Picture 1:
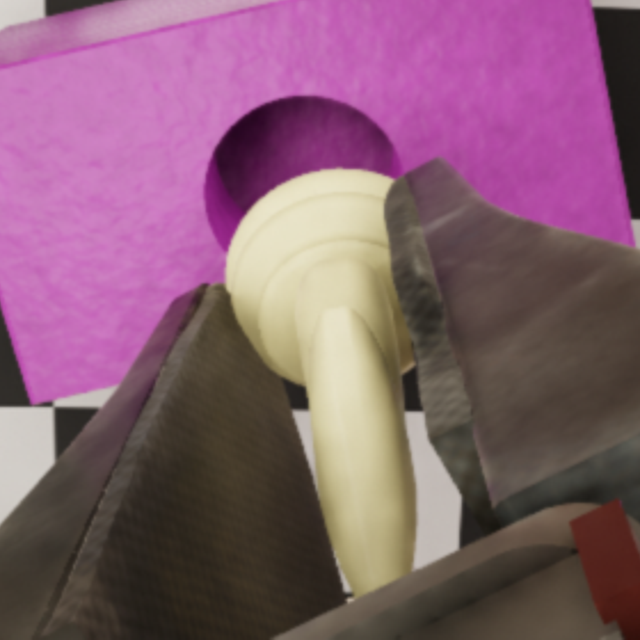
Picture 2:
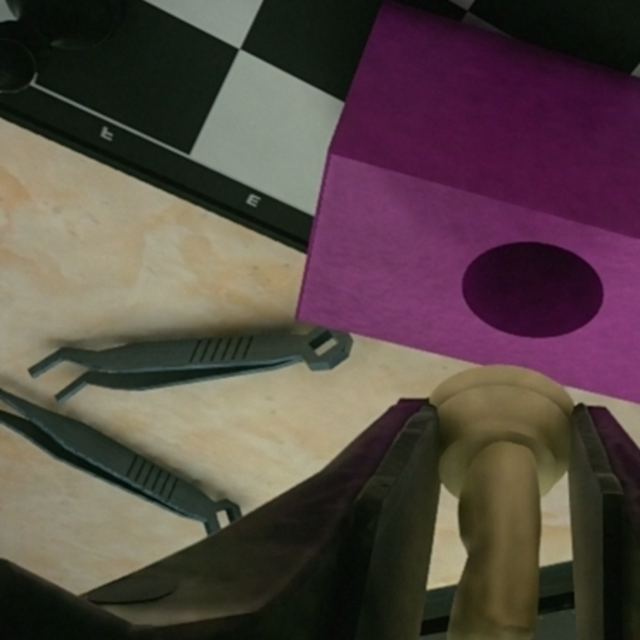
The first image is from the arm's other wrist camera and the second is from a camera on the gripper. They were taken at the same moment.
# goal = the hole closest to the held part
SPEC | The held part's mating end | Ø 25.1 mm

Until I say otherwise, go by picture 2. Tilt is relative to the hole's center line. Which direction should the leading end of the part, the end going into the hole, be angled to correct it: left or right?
right
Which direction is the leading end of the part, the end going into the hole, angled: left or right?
left
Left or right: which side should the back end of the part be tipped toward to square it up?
Left
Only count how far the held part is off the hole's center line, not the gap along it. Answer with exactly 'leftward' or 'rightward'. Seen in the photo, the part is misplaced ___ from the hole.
leftward
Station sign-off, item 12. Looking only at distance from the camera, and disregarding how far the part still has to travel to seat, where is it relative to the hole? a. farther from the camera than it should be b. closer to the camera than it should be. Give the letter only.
b
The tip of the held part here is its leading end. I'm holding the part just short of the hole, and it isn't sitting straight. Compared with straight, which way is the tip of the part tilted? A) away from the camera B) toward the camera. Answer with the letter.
A
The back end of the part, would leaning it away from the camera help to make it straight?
Yes
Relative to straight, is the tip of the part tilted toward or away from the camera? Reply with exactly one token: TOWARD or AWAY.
AWAY
